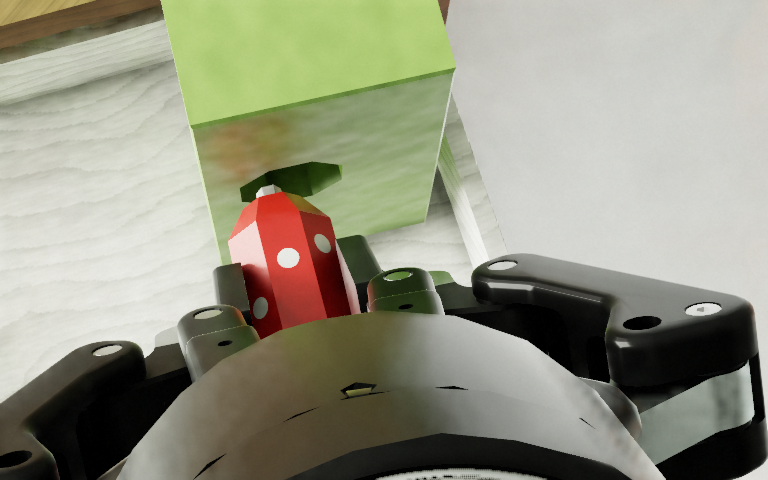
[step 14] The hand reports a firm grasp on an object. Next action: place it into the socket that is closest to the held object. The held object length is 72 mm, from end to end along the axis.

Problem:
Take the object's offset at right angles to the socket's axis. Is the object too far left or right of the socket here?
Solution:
left
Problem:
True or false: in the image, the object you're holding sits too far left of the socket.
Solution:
True
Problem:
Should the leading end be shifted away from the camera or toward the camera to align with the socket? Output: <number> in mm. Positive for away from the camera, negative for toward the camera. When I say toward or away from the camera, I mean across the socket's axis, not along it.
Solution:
+3.4
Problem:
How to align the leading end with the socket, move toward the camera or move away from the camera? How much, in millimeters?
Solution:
Away, 3.4 mm
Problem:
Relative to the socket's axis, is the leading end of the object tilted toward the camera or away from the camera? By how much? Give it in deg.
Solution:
Away, 9°
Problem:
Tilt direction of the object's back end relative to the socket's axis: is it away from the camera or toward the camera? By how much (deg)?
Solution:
Toward, 9°
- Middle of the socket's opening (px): (291, 183)
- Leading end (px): (268, 190)
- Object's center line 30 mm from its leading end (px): (299, 314)
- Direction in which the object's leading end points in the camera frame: [-0.25, -0.87, 0.43]
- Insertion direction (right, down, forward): [-0.24, -0.93, 0.27]
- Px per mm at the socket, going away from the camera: 1.5
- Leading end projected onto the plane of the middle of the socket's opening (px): (266, 184)
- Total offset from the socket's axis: 6.3 mm
